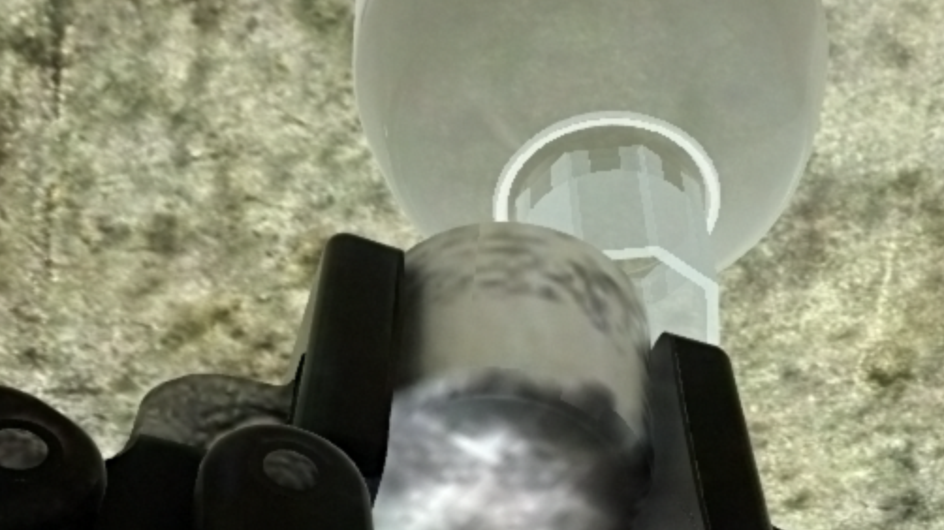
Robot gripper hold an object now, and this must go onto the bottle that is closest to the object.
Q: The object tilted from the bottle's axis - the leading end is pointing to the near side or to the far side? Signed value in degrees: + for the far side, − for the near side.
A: +2
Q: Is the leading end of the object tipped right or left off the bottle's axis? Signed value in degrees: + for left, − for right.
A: -4
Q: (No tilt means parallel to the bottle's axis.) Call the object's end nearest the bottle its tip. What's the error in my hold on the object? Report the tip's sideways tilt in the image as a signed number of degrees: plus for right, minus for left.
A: 4°
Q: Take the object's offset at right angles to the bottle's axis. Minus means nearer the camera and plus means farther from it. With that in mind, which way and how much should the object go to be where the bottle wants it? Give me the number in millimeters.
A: +14.1 mm
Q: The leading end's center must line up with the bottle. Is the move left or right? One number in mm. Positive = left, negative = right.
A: -12.2
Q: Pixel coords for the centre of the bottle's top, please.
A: (621, 324)
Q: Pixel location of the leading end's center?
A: (506, 338)
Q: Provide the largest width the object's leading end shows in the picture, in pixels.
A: 286 px
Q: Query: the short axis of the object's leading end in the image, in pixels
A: 220 px
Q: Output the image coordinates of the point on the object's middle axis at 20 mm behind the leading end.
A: (496, 478)
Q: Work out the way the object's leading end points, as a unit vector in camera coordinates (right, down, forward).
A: [0.07, -0.61, 0.79]
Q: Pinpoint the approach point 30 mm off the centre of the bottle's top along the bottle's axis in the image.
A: (647, 524)
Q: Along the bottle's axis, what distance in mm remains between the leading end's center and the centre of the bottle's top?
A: 16.4 mm
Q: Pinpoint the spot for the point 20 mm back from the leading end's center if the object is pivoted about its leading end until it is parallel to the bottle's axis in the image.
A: (514, 484)
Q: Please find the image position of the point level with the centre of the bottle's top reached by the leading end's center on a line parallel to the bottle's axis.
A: (501, 236)
